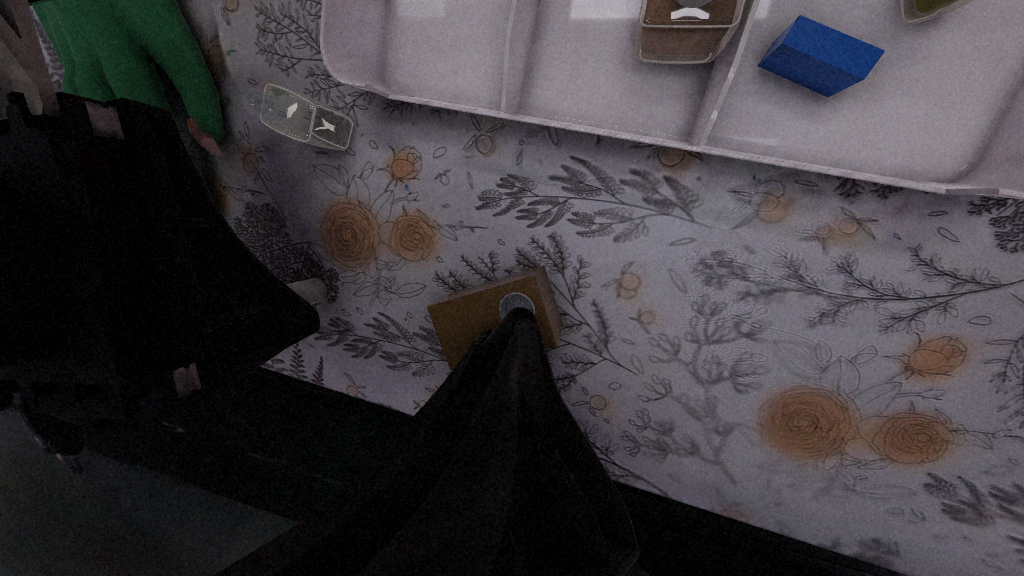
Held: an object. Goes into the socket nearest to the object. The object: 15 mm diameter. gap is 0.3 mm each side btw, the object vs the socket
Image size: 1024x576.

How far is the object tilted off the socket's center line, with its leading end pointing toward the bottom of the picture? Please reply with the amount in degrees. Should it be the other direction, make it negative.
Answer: -6
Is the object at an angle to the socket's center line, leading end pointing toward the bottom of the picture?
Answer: no
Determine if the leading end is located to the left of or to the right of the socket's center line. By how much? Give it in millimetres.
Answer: right, 2 mm
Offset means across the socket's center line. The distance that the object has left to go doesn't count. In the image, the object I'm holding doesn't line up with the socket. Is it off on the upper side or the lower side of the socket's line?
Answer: lower
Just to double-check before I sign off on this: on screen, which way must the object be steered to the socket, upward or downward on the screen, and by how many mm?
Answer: Upward, 5 mm
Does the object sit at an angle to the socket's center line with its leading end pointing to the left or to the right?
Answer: right
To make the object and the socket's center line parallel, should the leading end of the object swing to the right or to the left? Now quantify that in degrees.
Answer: left, 3°
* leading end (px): (521, 322)
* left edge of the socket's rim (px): (500, 309)
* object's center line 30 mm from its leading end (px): (499, 354)
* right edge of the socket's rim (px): (533, 311)
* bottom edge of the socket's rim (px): (516, 326)
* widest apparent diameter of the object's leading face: 33 px
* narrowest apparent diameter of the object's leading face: 29 px
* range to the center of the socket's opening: 15.6 cm
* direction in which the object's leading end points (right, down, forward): [0.30, -0.31, 0.90]
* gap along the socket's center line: 1 mm
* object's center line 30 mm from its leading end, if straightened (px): (504, 347)
